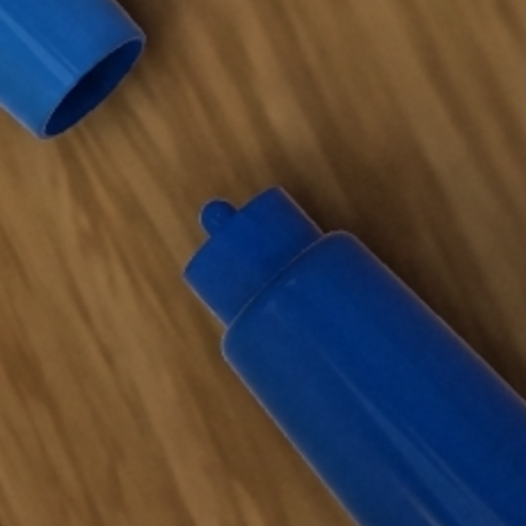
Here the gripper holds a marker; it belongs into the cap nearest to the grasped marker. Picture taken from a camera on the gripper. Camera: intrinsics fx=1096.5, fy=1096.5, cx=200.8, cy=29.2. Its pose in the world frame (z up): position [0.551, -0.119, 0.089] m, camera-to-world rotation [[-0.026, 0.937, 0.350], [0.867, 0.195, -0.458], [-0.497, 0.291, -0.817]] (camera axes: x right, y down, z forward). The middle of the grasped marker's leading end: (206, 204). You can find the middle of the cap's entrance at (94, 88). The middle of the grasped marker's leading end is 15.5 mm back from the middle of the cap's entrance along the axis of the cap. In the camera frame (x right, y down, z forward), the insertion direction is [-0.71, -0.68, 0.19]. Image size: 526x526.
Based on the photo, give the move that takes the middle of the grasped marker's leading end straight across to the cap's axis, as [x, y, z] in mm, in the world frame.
[-0.2, 0.1, -0.2]
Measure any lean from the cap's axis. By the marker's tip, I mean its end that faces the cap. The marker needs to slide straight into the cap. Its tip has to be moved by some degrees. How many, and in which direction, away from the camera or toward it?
8 degrees, toward the camera.
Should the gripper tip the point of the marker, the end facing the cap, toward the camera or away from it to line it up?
Toward the camera
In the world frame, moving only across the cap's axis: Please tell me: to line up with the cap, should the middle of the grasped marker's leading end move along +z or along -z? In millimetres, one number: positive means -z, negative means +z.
0.2
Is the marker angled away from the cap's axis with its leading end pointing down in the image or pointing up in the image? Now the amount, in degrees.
3° up
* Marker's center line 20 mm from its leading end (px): (356, 369)
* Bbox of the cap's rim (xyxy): [45, 39, 142, 135]
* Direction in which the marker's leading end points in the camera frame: [-0.66, -0.67, 0.33]
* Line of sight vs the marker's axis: 77°
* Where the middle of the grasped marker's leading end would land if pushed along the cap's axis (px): (92, 90)
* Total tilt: 8°
